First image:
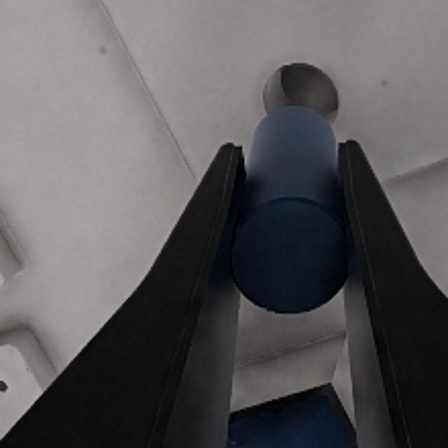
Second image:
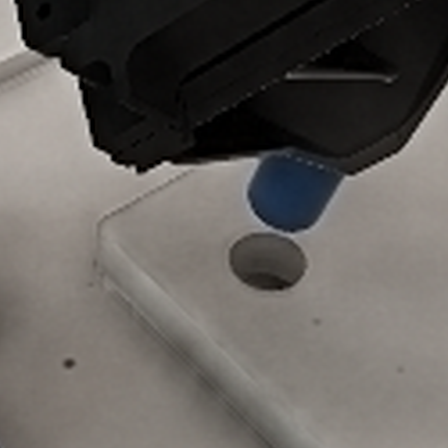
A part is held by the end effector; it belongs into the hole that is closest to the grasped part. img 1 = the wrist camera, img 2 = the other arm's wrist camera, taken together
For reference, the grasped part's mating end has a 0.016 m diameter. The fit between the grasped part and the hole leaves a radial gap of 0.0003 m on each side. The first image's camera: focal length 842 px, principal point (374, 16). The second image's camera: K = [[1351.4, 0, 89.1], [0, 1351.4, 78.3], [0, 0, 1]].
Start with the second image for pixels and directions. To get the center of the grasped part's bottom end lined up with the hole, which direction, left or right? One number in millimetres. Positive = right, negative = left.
-1.9

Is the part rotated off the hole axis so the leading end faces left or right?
left

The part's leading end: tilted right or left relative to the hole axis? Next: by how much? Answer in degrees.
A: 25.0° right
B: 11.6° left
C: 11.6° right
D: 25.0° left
B

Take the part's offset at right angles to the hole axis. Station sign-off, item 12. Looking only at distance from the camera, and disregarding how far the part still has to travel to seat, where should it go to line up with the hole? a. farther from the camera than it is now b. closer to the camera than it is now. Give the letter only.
a

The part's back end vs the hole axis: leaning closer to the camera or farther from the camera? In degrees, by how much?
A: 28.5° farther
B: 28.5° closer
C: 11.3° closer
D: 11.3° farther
C

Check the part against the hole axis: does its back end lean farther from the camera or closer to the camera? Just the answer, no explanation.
closer
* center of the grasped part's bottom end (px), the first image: (294, 146)
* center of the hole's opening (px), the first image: (300, 100)
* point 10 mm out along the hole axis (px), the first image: (288, 117)
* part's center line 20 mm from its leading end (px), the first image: (293, 182)
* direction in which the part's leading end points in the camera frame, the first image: [-0.09, -0.14, 0.99]
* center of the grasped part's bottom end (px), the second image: (284, 199)
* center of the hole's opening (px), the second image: (267, 260)
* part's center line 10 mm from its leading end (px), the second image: (298, 173)
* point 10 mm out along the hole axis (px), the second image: (271, 229)
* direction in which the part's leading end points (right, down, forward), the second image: [-0.16, 0.58, 0.80]
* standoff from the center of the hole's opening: 24.4 mm
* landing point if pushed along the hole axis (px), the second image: (274, 278)
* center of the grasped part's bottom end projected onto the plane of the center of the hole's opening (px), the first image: (323, 102)
